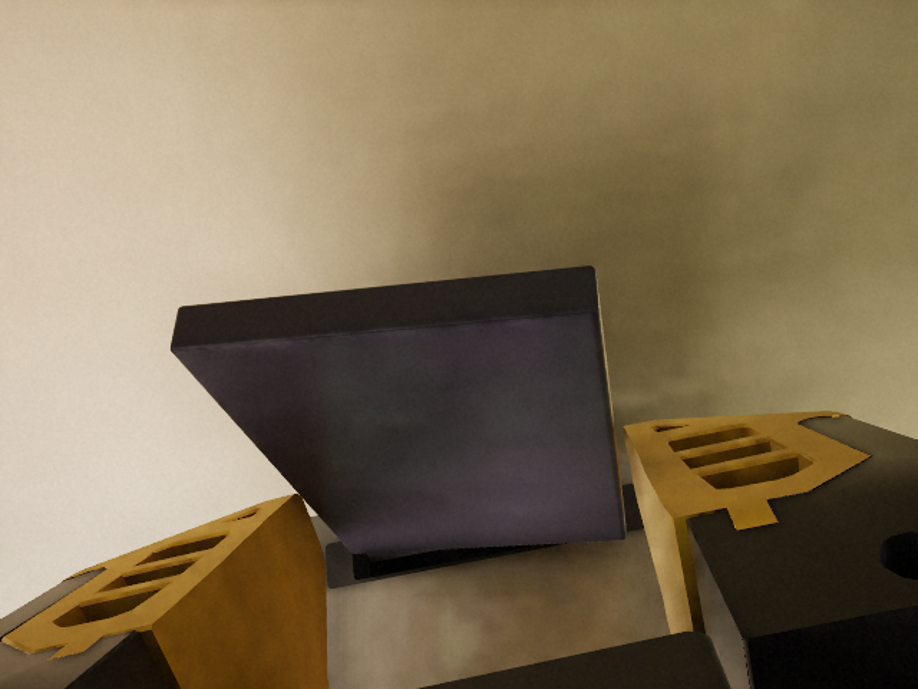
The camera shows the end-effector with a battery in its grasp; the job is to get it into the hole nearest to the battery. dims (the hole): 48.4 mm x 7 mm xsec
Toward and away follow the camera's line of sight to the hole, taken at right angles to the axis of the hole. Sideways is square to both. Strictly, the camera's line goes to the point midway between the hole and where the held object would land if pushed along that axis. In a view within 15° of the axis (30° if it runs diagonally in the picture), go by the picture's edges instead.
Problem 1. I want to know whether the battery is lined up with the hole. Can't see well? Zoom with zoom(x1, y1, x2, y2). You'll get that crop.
zoom(260, 169, 780, 689)
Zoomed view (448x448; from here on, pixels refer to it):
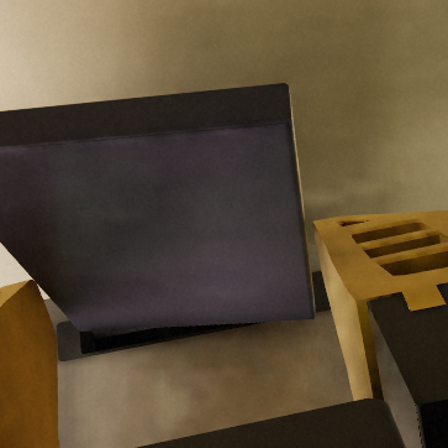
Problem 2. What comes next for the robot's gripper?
Twist the battery 8.2° counterclockwise, as seen from its rear end. Then slide it straight in.
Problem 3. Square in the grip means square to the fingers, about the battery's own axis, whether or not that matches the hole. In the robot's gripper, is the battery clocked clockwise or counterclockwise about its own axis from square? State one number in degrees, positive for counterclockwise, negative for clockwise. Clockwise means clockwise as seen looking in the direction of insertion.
-9.0
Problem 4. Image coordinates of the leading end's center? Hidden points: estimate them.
(194, 311)
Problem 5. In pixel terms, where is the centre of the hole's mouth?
(194, 315)
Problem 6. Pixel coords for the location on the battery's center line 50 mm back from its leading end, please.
(137, 196)
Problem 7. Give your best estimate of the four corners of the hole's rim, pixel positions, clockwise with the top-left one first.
(78, 321), (308, 276), (316, 309), (81, 354)
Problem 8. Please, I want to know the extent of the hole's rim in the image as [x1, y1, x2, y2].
[78, 276, 316, 354]
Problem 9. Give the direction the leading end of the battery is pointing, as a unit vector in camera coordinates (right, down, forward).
[0.19, 0.51, 0.84]
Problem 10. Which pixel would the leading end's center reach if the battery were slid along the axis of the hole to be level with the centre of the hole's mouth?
(196, 316)
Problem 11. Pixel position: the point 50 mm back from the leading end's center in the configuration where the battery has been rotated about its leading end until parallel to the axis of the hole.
(135, 197)
